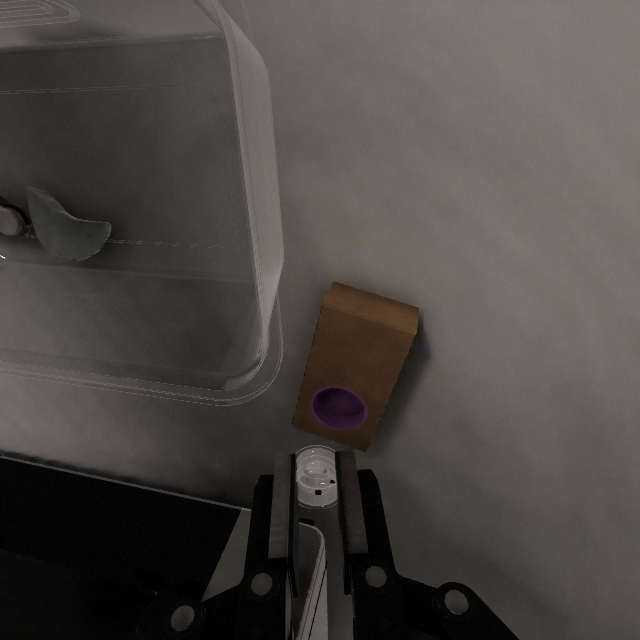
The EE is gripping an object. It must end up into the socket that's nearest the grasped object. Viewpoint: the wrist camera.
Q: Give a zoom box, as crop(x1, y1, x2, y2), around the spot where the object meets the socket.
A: crop(250, 370, 400, 520)
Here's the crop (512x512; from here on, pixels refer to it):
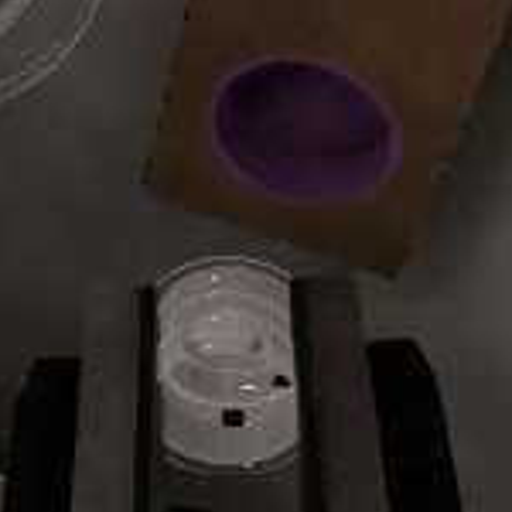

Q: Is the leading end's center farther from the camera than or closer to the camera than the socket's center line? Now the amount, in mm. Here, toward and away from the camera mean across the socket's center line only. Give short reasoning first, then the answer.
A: Leading end at [232, 320], socket at [301, 133]
Gap along the axis ≈ 25.9 mm
Pushed straight in, it lands at [285, 150]
Its miss has a component of 21.8 px farther from the camera
Scale that way ≈ 6.17 px/mm
Offset = 21.8 / 6.17 = 3.5 mm
So: farther, 3.5 mm

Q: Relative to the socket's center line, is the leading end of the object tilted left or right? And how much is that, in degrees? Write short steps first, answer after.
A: Leading end at [232, 320]
10 mm back along its center line: [226, 397]
If it were straight, that would be at [207, 399]
The difference has a component of 17.7 px right
At about 10.22 px/mm, that's 17.7 / 10.22 = 1.7 mm
Its tail end leans asin(1.7 / 10) = 10° that way, so its leading end points left
So: left, 10 degrees

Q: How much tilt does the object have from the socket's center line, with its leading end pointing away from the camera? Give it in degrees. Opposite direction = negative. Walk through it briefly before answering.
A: Leading end at [232, 320]
10 mm back along its center line: [226, 397]
If it were straight, that would be at [207, 399]
The difference has a component of 6.4 px closer to the camera
At about 6.42 px/mm, that's 6.4 / 6.42 = 1.0 mm
Its tail end leans asin(1.0 / 10) = 6° that way, so its leading end points farther from the camera
So: 6

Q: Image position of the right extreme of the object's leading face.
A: [322, 338]

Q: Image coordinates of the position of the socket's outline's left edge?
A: [216, 105]

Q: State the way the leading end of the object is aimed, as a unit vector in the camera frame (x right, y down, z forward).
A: [0.05, -0.46, 0.89]

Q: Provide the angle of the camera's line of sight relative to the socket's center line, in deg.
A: 44 degrees
